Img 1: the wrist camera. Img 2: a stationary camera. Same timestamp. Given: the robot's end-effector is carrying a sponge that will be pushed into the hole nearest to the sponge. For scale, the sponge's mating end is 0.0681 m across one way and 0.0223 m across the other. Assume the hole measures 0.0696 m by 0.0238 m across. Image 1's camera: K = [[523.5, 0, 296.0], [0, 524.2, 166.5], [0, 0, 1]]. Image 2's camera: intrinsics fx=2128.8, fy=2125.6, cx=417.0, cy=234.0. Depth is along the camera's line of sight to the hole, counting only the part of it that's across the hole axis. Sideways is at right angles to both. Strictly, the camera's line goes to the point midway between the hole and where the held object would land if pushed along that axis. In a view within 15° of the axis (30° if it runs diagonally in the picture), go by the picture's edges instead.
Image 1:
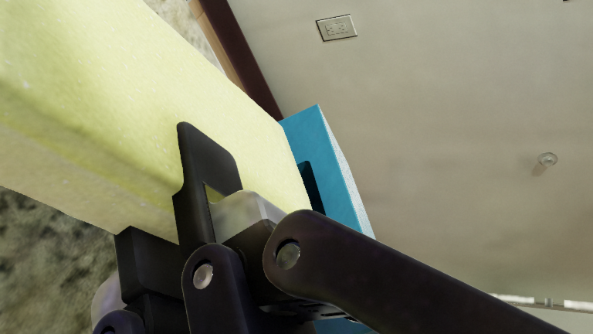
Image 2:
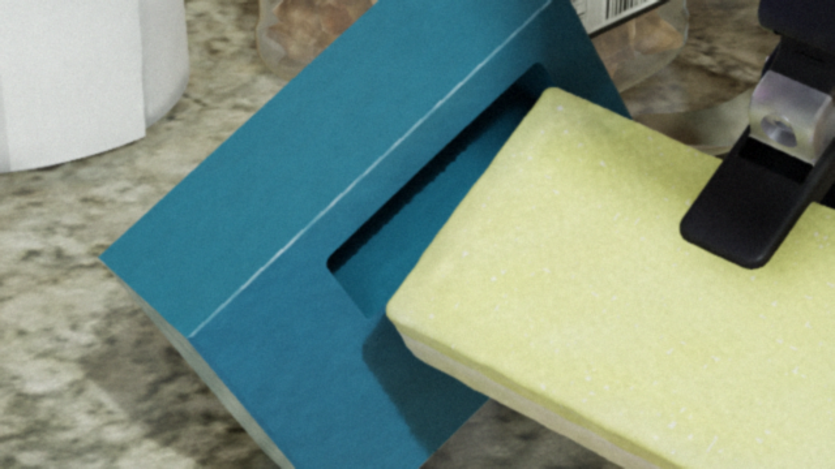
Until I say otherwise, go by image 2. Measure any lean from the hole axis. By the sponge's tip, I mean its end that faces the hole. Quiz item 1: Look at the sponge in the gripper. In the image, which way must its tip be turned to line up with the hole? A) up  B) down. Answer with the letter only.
A
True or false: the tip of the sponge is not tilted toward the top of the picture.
True
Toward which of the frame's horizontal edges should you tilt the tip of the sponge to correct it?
Toward the top edge
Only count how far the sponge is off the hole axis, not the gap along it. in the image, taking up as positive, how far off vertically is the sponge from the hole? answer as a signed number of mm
-2 mm
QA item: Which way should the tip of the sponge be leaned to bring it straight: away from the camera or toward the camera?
The tip should be leaned 13° away from the camera.
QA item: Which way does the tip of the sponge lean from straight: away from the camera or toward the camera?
The tip leans 13° toward the camera.
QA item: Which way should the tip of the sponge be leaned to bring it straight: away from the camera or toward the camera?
The tip should be leaned 13° away from the camera.
